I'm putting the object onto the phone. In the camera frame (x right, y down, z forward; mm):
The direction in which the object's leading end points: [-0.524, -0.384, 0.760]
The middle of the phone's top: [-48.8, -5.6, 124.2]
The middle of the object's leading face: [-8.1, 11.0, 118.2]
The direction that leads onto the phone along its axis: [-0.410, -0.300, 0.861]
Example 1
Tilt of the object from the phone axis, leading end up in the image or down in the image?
up
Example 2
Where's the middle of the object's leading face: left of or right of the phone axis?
right
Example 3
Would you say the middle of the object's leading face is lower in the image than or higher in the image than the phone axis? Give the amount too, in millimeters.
lower, 13.8 mm
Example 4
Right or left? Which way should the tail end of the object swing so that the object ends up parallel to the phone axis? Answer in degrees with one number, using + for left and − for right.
8
